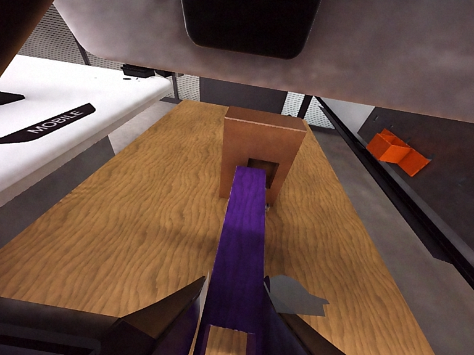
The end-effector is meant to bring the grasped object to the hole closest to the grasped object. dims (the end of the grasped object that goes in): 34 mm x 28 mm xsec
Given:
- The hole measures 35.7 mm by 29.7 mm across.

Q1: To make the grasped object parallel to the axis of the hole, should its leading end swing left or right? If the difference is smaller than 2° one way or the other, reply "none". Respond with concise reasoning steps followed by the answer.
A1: Leading end at (249, 179)
50 mm back along its center line: (243, 223)
If it were straight, that would be at (244, 222)
The difference has a component of 1.4 px left
At about 1.27 px/mm, that's 1.4 / 1.27 = 1.1 mm
Its tail end leans asin(1.1 / 50) = 1° that way, so its leading end points right
So: none
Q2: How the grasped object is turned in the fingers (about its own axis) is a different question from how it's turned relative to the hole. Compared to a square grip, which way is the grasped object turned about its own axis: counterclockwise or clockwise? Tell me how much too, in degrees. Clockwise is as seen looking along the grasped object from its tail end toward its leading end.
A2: counterclockwise, 3°
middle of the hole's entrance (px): (260, 174)
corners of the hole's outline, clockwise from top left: (248, 157), (279, 163), (269, 189), (243, 184)
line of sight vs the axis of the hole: 40°
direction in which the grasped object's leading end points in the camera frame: [0.14, -0.68, 0.72]
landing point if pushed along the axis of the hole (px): (249, 176)
